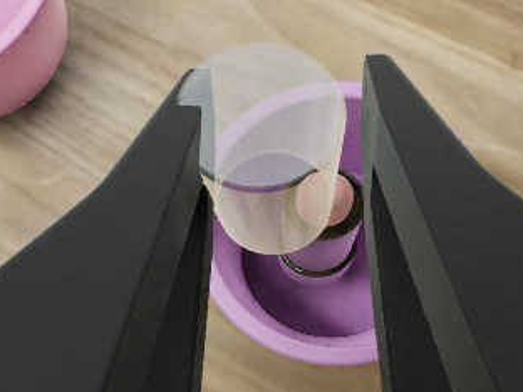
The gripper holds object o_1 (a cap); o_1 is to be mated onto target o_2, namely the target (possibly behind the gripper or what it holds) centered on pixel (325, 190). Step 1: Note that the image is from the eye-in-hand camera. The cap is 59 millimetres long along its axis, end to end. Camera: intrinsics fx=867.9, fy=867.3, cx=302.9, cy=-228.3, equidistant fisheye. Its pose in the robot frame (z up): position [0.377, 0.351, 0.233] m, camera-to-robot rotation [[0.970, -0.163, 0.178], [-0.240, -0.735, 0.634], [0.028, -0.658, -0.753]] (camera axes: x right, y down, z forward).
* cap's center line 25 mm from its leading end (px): [271, 174]

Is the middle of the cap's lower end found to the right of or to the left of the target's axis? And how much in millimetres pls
9.2 mm left

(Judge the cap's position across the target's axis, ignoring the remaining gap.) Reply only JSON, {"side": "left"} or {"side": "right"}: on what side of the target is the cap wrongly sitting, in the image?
{"side": "left"}

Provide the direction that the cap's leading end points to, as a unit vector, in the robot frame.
[0.02, 0.03, -1.00]

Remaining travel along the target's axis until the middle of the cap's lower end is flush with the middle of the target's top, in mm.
Unclear when looking along the axis: probably 0 to 10 mm. A look from the side would help.
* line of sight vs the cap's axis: 10 deg
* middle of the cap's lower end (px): [274, 203]

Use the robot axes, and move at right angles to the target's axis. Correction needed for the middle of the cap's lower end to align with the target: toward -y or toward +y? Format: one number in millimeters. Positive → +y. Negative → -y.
+0.4

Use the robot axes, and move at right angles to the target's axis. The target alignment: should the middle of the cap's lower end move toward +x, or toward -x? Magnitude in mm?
9.6 mm +x
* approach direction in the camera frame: [-0.03, 0.66, 0.75]

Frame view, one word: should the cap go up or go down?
up

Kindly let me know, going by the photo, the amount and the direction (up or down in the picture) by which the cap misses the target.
Down, 2.7 mm
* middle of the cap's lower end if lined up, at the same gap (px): [326, 189]

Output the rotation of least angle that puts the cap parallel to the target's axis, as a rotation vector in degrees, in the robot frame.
[-2, 1, 0]
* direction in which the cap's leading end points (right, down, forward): [-0.02, 0.63, 0.78]
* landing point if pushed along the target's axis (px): [274, 204]

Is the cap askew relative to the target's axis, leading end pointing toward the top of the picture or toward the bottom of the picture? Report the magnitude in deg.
2 deg up

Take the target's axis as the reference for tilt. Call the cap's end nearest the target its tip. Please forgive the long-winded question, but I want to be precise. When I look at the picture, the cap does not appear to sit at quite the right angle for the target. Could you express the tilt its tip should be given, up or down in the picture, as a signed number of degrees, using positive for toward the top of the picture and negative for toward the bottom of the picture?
-2°
